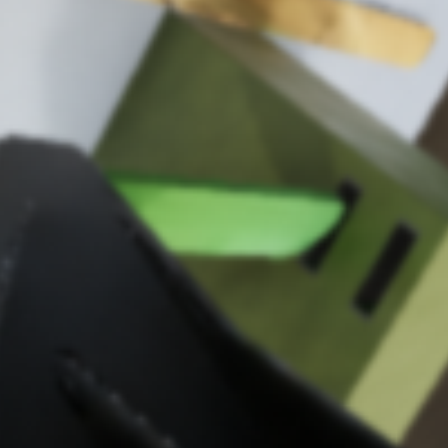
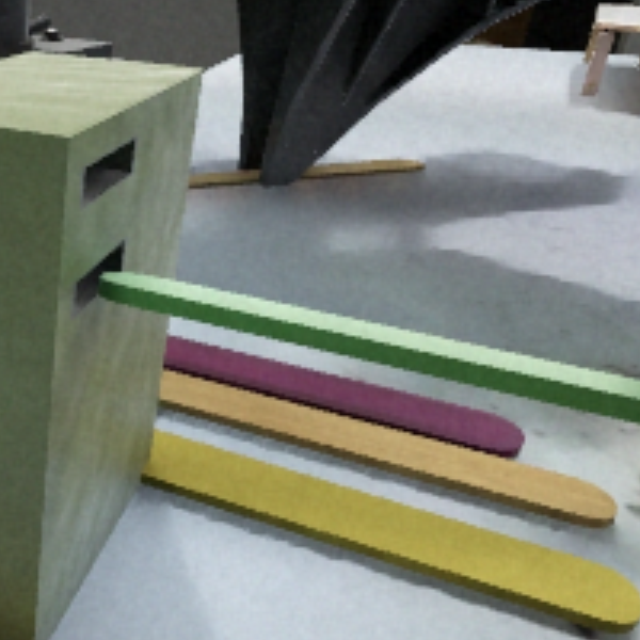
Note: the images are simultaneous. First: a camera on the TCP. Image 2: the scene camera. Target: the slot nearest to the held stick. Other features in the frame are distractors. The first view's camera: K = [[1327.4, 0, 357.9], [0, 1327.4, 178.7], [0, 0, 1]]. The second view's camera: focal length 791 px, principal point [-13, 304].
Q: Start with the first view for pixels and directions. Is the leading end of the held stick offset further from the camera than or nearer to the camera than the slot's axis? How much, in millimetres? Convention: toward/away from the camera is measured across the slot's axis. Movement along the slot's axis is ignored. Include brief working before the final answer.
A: The first view: leading end at [324, 226], slot at [329, 226]
The second view: leading end at [103, 281], slot at [100, 276]
Let g be the gap along the axis, d the offset away from the first view's camera, and s the offset downward in the first view
s ≈ 0.0 mm
In the first view it looks 0.8 mm out along the axis: 0.55 g + 0.83 d = 0.8
In the second view it looks 0.4 mm out along the axis: 0.95 g + 0.24 d + 0.17 s = 0.4
Solving: g = 0.2 mm, d = 0.8 mm
=> further, 0.8 mm
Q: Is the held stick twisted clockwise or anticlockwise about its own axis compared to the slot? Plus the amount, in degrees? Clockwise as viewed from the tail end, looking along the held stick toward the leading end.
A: clockwise, 16°
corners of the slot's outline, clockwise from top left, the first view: [343, 179], [361, 192], [315, 272], [298, 258]
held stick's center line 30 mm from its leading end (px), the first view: [194, 216]
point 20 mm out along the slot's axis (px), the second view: [306, 322]
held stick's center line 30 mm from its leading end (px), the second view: [431, 354]
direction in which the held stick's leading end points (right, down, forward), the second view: [-0.87, -0.22, 0.44]
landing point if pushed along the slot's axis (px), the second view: [101, 281]
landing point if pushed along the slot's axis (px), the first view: [325, 226]
